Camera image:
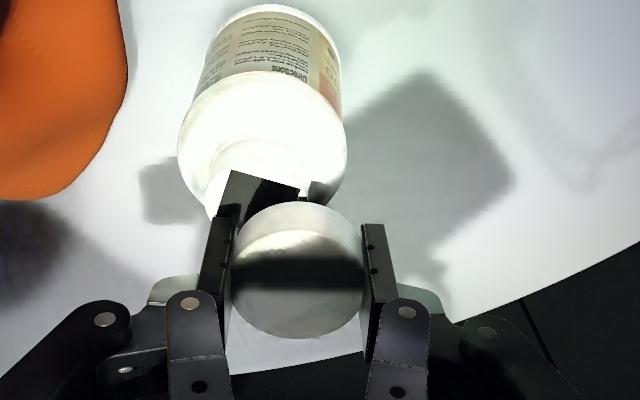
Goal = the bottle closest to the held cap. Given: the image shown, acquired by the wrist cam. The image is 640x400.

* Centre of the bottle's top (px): (256, 205)
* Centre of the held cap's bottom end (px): (298, 256)
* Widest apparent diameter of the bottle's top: 104 px
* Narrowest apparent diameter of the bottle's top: 81 px
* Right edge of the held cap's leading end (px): (362, 261)
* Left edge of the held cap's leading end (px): (233, 251)
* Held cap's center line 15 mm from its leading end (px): (297, 288)
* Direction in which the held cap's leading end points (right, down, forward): [-0.01, -0.52, 0.86]
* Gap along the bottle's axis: 7 mm
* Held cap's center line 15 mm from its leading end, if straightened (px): (297, 292)
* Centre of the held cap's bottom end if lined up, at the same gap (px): (254, 220)
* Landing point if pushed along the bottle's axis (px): (299, 241)

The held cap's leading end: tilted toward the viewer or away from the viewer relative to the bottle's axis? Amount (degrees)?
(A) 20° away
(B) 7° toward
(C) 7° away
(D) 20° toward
C

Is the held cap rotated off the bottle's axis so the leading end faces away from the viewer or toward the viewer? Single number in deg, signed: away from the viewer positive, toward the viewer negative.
7

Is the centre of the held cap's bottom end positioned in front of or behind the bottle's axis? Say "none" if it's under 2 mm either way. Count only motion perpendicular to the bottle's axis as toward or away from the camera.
Behind

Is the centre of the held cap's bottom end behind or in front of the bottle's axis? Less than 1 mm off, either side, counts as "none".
Behind
